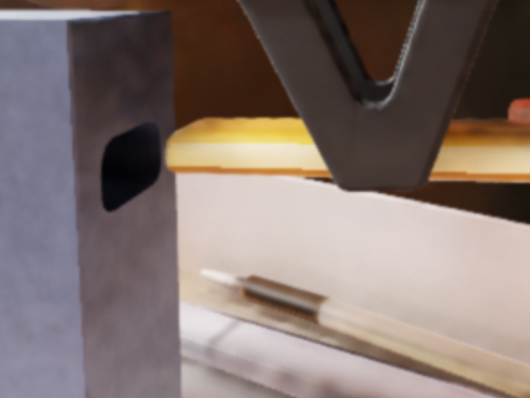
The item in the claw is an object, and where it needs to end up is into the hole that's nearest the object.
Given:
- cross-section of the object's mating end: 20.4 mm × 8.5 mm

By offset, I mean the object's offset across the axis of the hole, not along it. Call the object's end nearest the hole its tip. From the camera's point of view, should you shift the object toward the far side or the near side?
The near side
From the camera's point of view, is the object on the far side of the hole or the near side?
The far side
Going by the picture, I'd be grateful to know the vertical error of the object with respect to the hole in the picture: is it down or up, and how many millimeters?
Up, 4.2 mm
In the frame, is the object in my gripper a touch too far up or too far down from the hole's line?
up
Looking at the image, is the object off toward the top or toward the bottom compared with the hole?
It's off toward the top of the image.
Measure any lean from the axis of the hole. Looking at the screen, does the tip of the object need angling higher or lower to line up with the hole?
Higher
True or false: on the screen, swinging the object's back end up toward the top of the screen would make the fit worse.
True
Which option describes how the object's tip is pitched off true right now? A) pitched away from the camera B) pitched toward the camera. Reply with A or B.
B
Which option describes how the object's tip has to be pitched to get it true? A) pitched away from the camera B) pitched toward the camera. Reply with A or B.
A
